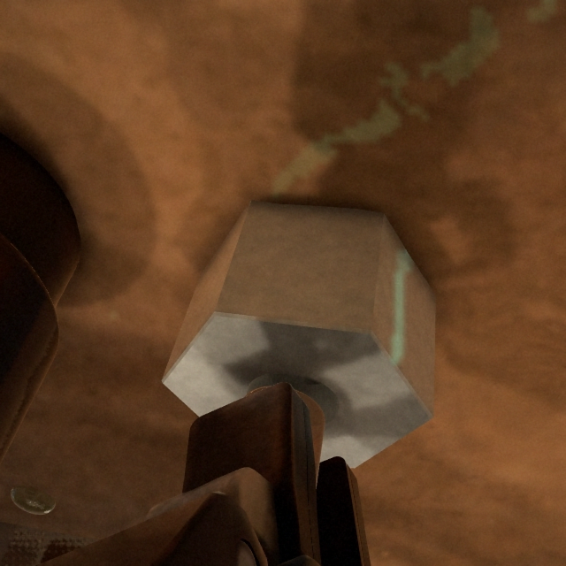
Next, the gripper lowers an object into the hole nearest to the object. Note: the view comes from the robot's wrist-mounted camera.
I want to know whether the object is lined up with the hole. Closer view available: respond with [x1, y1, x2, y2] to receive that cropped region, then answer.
[200, 280, 420, 500]
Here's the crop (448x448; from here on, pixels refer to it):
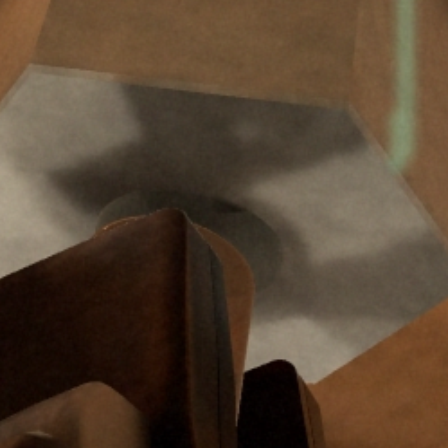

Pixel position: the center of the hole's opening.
(189, 246)

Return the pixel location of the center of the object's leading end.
(169, 269)

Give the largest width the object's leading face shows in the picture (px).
176

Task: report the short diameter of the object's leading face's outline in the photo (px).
107

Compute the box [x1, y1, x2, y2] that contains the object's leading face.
[83, 211, 255, 324]

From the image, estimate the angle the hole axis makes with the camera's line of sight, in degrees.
57

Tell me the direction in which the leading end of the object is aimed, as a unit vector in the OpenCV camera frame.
[0.18, -0.63, 0.75]

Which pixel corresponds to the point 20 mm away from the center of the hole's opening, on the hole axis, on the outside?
(154, 424)

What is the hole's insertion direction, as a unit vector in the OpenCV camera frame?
[0.17, -0.71, 0.68]

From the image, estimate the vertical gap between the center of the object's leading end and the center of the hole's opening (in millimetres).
2.3

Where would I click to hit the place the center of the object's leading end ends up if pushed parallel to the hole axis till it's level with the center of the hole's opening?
(172, 251)

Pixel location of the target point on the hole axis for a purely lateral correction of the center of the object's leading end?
(186, 264)

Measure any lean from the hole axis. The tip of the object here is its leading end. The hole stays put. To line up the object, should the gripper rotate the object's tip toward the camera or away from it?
Rotate the tip 6° toward the camera.

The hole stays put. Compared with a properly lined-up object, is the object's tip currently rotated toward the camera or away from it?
The tip is rotated 6° away from the camera.

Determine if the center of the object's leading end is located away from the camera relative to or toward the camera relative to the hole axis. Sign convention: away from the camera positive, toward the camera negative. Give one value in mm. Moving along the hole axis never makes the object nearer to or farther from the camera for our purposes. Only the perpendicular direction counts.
1.6

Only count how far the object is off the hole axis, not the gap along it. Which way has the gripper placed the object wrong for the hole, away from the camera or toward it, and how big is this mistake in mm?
Away from the camera, 1.6 mm.
